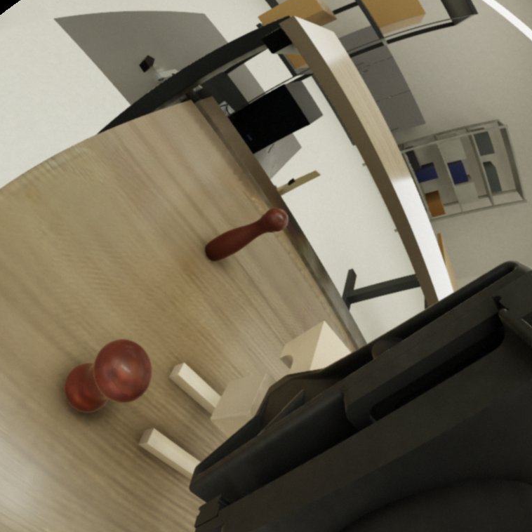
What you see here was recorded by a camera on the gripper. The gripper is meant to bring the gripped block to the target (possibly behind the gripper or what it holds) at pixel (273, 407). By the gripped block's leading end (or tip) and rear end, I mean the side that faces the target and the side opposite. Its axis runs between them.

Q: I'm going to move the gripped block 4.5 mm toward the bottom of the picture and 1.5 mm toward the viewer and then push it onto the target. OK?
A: No. Tilt the gripped block's rear end 14 deg toward the bottom of the picture and 2 deg away from the viewer, pivoting on its leading end. Roll it 3 deg anticlockwise, as seen from its rear end. Then make that move, and guide it straight on.
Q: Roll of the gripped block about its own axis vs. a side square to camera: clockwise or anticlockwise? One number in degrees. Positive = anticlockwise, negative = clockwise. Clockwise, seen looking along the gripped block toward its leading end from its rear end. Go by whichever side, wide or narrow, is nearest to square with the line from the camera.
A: 29
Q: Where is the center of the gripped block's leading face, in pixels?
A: x=289, y=396
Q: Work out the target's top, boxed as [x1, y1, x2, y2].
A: [248, 369, 294, 445]
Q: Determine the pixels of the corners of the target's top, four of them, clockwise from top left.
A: x=268, y=369, x=294, y=403, x=278, y=445, x=248, y=412
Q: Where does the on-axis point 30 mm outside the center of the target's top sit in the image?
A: x=321, y=399
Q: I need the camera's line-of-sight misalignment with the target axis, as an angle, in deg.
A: 53
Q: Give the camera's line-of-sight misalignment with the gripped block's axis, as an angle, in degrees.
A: 55
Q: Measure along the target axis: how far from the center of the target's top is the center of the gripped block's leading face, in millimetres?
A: 10.6 mm
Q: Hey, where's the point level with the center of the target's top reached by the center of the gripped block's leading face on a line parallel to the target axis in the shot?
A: x=273, y=398
